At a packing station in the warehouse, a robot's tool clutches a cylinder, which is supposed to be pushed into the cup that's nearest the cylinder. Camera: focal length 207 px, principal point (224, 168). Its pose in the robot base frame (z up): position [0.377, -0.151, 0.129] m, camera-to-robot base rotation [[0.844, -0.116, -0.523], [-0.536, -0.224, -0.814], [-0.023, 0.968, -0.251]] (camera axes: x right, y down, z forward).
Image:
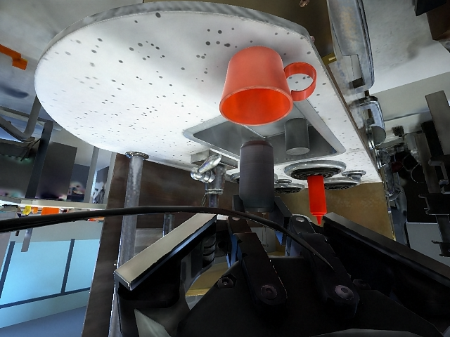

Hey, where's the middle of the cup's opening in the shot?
(255, 109)
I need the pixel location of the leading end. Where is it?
(256, 145)
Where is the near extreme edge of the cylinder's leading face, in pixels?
(256, 140)
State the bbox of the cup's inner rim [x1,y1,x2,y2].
[221, 88, 290, 124]
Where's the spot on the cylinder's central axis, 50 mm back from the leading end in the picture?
(256, 206)
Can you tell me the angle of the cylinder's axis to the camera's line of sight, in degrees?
72°
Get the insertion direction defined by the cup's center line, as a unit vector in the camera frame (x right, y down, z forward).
[0.02, -0.97, 0.25]
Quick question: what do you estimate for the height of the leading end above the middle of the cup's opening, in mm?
26 mm
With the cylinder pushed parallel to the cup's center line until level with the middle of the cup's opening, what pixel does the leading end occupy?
(256, 116)
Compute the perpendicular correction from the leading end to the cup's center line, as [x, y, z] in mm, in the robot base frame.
[4.1, 10.7, 0.0]
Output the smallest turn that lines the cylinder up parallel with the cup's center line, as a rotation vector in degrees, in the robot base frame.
[-2, 2, 0]
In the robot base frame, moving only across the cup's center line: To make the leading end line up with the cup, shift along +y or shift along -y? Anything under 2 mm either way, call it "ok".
+y
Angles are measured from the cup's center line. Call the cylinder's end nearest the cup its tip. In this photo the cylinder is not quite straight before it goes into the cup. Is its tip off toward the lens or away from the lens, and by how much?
Toward the lens, 3°
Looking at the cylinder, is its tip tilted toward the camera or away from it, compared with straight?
toward
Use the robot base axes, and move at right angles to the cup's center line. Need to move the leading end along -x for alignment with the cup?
no
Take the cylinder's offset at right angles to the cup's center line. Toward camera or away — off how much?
11 mm away from the camera.
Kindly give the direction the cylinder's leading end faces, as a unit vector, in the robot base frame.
[0.03, 0.04, -1.00]
